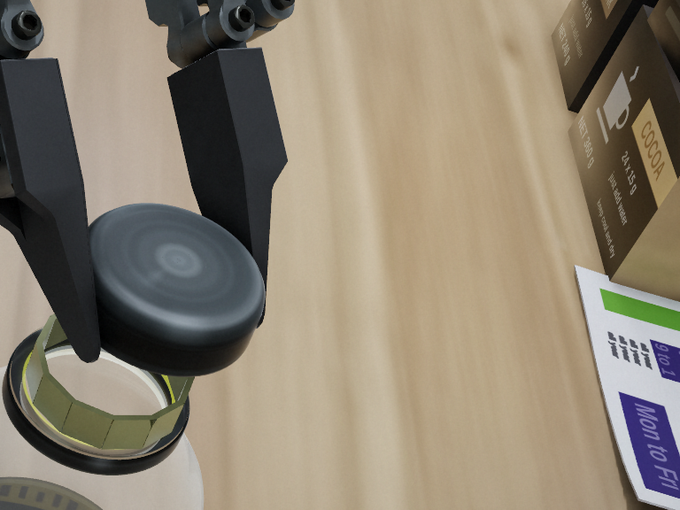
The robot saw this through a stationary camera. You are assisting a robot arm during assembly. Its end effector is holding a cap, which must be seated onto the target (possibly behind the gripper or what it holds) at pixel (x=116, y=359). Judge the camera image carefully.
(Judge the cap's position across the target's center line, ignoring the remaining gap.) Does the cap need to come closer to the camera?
Yes.
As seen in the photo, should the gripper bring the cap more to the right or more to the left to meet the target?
It should bring it more to the left.
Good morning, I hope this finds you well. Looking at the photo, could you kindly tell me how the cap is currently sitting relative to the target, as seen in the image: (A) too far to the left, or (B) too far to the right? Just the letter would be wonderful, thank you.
B
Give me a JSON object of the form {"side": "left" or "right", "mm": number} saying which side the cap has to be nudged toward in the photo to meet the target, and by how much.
{"side": "left", "mm": 4}
